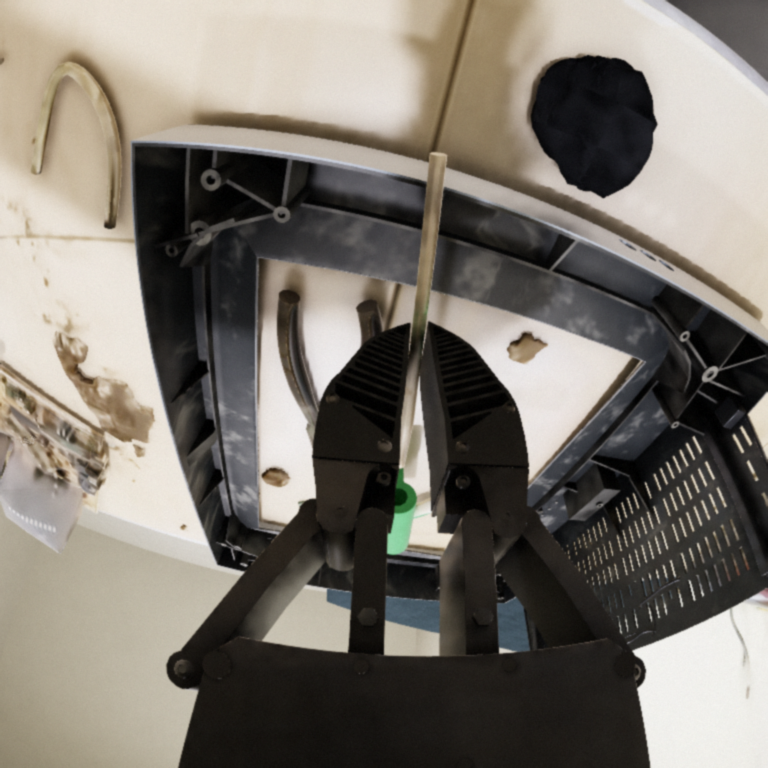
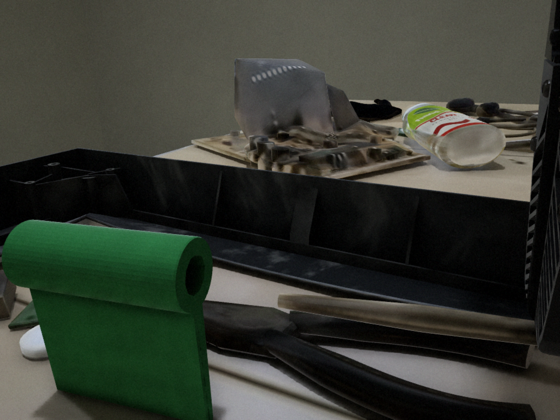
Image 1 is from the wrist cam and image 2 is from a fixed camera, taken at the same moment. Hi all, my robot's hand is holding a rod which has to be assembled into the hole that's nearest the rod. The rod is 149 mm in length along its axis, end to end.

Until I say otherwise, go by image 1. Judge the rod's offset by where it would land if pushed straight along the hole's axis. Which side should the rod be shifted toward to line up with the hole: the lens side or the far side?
the lens side

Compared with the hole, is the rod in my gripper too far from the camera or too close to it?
It's too far from the camera.

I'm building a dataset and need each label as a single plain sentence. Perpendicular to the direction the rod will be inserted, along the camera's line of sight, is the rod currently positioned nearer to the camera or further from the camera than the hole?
It is positioned further from the camera.
